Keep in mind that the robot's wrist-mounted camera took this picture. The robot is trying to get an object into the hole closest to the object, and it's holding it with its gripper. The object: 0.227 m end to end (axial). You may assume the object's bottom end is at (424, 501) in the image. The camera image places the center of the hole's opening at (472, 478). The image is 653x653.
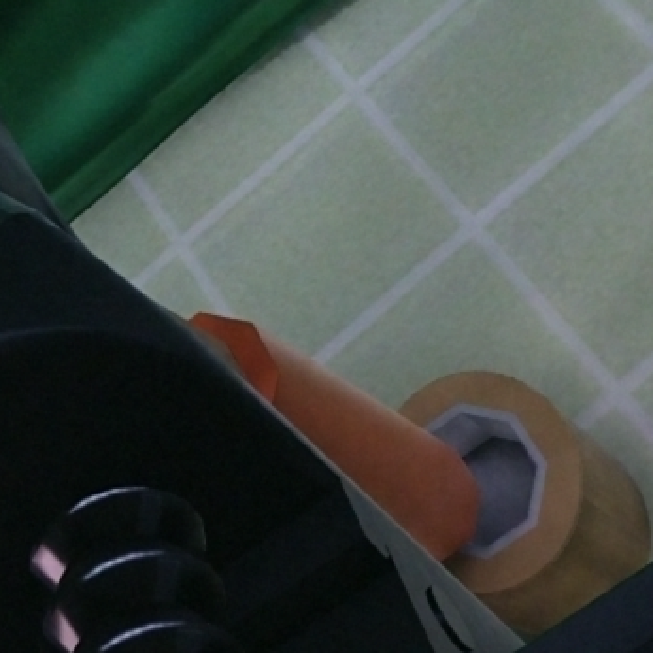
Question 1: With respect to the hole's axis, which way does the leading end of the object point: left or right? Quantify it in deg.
left, 3°

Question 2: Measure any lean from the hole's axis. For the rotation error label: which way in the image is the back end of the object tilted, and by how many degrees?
Right, 3°

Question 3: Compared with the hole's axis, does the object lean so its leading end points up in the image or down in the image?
up

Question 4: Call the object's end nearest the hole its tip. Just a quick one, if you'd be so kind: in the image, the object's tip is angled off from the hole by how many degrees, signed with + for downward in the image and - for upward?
-4°

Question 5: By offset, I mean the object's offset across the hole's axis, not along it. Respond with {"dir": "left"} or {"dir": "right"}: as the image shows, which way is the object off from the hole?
{"dir": "left"}

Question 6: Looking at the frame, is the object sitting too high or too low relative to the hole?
Too low

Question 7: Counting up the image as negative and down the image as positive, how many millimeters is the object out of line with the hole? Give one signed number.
+3.2 mm
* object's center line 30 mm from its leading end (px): (350, 463)
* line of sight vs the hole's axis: 24°
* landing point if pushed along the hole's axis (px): (434, 507)
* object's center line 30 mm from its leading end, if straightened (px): (337, 448)
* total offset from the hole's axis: 7.1 mm
